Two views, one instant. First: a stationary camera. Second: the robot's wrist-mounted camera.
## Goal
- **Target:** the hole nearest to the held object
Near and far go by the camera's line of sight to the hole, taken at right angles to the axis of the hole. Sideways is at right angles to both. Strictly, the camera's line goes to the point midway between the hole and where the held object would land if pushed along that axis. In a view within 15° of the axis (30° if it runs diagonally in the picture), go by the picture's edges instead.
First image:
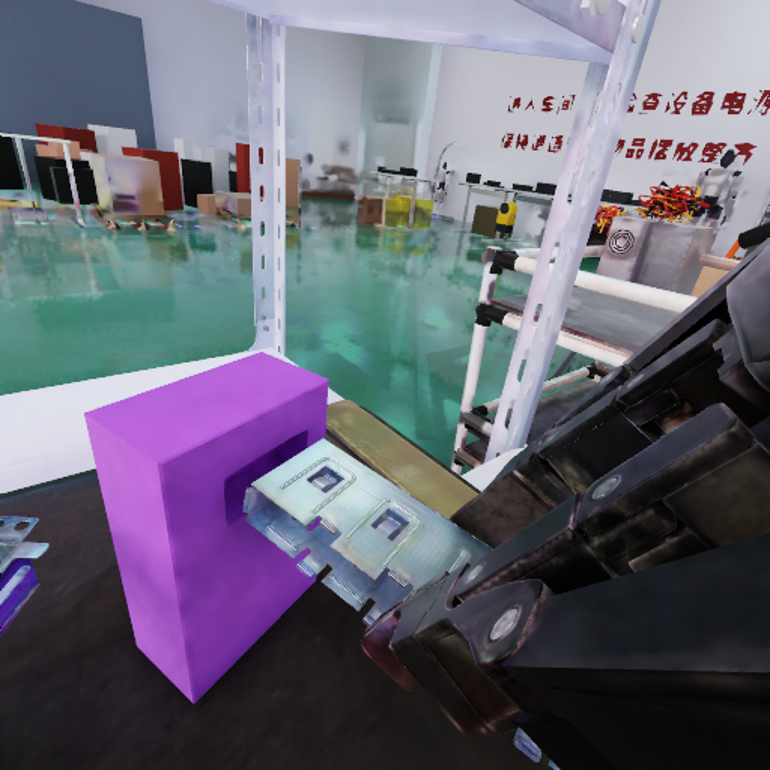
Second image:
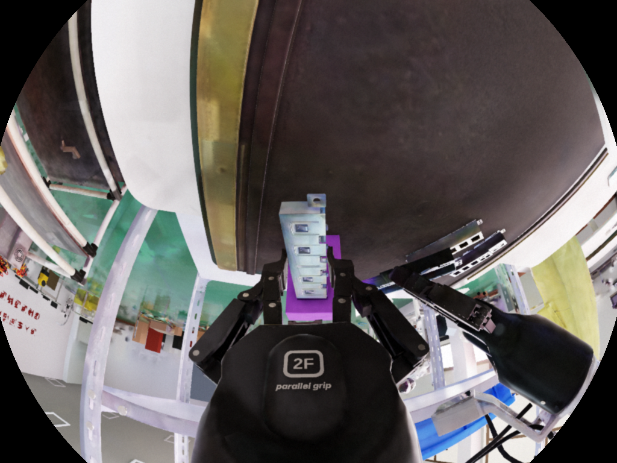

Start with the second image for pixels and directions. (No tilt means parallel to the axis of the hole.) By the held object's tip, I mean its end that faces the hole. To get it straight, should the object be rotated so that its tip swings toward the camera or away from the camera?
Away from the camera

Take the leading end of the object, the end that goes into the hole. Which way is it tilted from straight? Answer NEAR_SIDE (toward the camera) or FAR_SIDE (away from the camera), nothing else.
NEAR_SIDE

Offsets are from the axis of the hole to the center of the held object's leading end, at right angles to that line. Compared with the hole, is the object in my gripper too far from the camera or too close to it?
It's too close to the camera.

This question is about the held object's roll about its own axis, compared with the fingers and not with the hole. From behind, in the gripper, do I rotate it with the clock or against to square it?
against

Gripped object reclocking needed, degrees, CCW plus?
+3°

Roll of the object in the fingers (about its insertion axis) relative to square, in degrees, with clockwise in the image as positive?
3°
